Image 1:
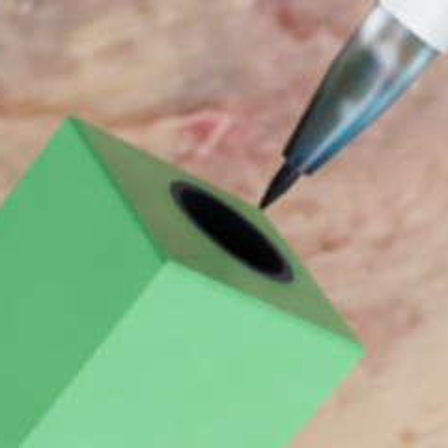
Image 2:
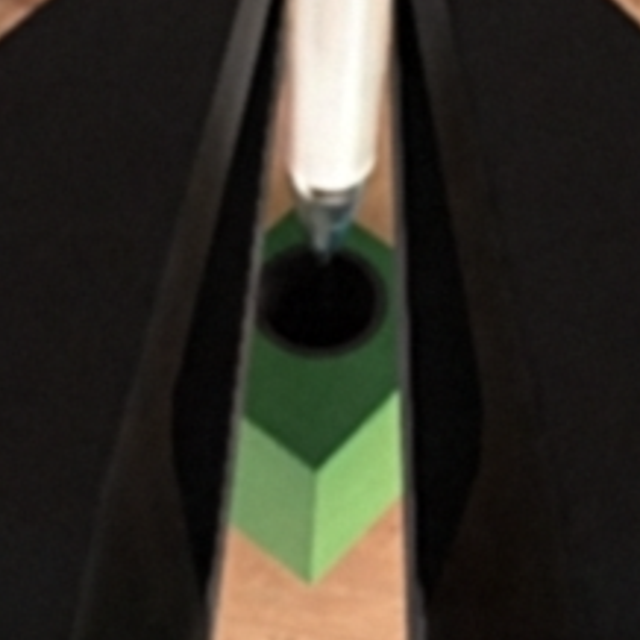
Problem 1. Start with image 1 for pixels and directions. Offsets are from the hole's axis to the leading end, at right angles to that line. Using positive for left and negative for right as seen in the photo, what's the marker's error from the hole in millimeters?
-0.8 mm
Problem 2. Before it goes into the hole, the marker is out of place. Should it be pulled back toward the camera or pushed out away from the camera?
Pulled back
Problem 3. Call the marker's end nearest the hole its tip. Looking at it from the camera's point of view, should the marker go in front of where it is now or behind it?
front
